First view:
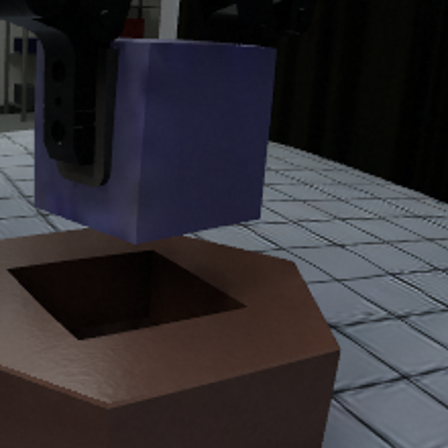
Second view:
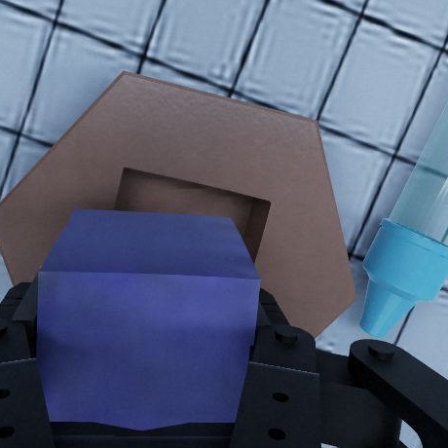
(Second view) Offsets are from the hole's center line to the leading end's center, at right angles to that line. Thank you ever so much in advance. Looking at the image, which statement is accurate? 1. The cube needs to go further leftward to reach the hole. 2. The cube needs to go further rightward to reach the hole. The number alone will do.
2
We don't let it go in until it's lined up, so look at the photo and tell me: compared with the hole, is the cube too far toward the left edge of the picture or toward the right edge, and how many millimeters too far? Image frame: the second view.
Toward the left edge, 11 mm
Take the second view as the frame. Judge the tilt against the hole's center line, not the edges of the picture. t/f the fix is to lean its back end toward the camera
true
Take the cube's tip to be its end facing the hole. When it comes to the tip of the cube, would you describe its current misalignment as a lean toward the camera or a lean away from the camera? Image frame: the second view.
Toward
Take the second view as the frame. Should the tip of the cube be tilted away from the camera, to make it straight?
Yes
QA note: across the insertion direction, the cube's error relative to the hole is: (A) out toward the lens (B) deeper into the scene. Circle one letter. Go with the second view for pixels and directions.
B
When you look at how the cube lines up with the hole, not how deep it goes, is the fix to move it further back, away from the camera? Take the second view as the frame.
No
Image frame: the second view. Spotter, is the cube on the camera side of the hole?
No
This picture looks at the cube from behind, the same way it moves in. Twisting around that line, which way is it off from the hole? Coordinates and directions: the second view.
Counterclockwise.
